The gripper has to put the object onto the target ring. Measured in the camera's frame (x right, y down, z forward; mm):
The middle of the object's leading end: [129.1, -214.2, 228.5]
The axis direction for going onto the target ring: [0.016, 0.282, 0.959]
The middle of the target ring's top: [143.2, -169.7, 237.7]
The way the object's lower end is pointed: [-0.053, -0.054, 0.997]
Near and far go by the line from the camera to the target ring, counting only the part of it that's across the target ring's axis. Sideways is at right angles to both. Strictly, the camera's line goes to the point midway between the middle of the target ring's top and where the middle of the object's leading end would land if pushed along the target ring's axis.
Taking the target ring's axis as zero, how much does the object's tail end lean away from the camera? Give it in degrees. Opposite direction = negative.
-16
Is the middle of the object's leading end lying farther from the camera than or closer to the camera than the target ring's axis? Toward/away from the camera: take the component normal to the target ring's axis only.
Farther
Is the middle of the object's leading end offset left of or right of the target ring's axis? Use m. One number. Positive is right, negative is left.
-0.0310
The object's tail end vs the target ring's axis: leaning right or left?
Right
